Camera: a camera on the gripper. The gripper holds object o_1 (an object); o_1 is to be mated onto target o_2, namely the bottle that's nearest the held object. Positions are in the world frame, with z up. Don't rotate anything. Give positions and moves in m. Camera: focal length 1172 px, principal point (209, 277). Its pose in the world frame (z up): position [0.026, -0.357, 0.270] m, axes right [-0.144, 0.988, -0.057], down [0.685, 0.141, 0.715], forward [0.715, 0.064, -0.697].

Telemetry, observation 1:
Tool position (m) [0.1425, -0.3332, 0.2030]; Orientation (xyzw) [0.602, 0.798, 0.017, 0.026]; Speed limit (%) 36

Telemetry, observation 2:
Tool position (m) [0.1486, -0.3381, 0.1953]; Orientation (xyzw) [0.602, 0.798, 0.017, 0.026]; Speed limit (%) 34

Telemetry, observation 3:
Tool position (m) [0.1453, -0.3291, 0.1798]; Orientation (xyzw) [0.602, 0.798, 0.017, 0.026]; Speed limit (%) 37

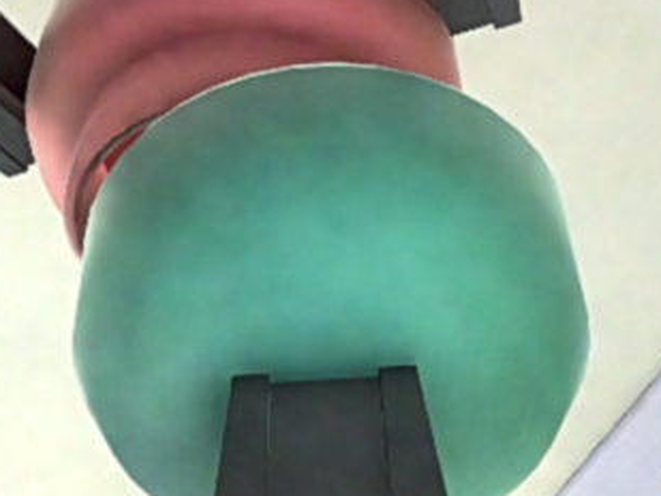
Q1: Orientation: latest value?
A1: [0.602, 0.798, 0.017, 0.026]
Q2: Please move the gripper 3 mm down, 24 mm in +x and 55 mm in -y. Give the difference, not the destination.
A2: [0.0240, -0.0550, -0.0030]
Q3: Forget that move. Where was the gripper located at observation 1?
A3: [0.1425, -0.3332, 0.2030]
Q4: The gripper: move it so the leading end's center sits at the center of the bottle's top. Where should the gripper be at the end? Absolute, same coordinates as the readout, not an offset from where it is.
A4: [0.1506, -0.3422, 0.1718]
